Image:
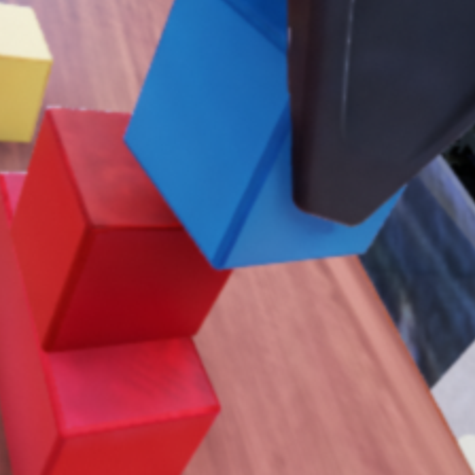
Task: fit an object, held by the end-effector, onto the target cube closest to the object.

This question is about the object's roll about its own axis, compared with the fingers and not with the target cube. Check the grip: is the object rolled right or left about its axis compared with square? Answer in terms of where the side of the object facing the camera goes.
right
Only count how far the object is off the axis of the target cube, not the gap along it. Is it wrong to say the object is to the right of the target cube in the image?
No
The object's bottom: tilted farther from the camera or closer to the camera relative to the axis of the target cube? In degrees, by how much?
closer, 5°
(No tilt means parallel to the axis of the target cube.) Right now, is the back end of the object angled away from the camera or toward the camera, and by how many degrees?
Away from the camera, 5 degrees
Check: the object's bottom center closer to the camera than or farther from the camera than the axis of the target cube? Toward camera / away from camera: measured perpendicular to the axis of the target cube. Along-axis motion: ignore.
closer
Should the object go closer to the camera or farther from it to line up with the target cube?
Farther
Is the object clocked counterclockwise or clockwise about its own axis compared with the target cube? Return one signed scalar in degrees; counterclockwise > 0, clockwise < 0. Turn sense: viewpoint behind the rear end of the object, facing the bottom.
6
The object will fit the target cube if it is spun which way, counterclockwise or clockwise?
clockwise
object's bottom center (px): (241, 197)
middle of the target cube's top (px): (152, 164)
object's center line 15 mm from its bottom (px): (281, 113)
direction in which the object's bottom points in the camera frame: [-0.35, 0.81, 0.47]
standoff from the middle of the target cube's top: 6.6 mm
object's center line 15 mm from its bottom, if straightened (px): (282, 118)
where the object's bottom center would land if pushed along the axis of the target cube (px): (225, 228)
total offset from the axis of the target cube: 16.7 mm
